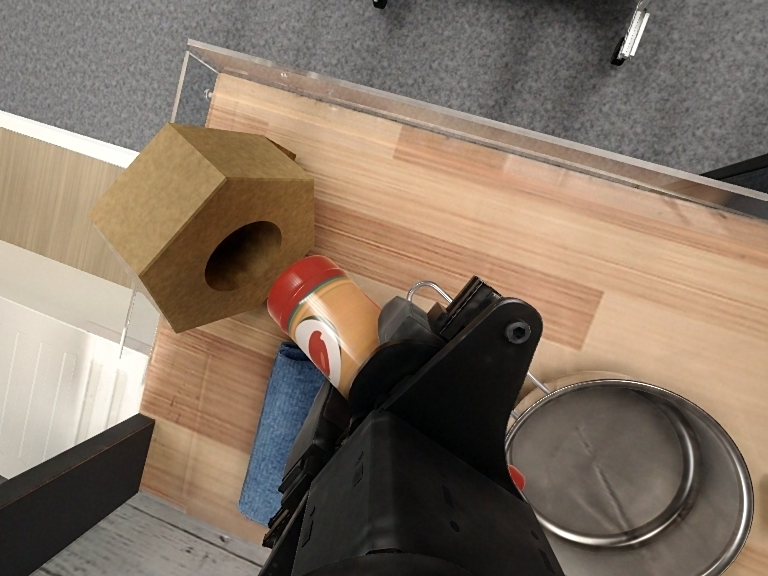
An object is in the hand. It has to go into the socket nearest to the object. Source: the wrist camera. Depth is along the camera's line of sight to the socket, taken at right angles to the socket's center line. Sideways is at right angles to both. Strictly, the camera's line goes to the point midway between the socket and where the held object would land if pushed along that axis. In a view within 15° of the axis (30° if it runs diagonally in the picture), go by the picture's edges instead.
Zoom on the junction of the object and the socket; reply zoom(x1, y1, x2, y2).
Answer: zoom(160, 140, 410, 390)
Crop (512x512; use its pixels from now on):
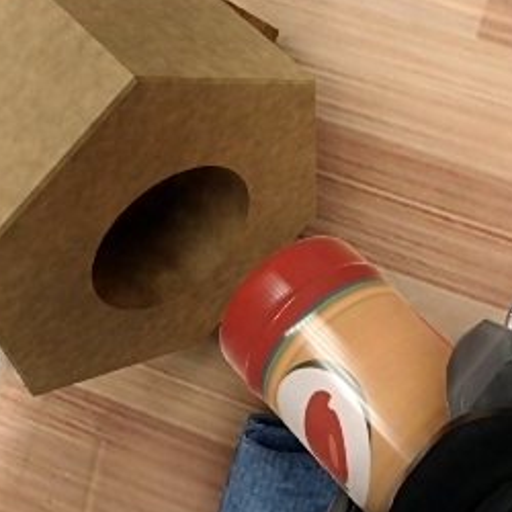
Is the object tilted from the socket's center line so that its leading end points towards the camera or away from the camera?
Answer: Away
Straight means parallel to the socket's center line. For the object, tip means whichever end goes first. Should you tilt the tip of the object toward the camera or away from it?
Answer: toward
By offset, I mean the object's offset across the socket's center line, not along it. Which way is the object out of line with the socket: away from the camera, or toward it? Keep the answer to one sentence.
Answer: It is out of line away from the camera.
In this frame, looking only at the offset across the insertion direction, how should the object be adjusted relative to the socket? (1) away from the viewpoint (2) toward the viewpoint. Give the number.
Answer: 2
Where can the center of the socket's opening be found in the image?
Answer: [175, 240]
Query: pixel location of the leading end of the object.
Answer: [282, 294]
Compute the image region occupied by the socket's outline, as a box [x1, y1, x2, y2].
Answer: [91, 166, 248, 309]
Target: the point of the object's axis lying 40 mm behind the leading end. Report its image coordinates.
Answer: [411, 426]
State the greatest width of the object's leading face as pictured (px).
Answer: 156 px
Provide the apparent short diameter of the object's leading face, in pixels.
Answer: 81 px
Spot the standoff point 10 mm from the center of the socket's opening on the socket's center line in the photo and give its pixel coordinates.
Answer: [206, 271]
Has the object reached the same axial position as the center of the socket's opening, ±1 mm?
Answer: No
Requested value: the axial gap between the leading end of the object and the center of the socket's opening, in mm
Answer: 20.4 mm
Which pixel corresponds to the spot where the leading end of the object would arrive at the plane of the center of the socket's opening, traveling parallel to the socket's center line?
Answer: [220, 233]
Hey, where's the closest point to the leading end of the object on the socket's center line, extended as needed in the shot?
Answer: [240, 305]
